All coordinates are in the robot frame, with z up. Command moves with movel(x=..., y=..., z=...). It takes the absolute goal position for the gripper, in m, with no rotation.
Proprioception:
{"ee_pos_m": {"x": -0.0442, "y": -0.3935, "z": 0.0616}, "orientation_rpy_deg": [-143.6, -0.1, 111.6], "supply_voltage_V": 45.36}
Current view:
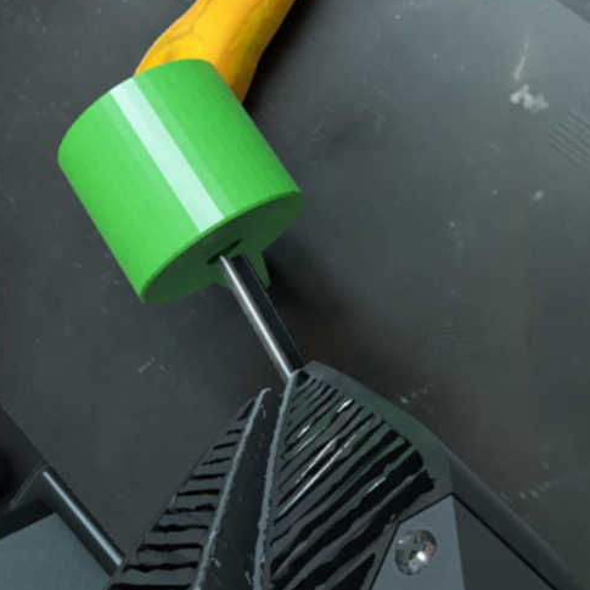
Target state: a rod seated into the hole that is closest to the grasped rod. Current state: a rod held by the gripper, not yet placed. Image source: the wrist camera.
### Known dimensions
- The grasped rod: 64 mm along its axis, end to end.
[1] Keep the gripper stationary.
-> movel(x=-0.0442, y=-0.3935, z=0.0616)
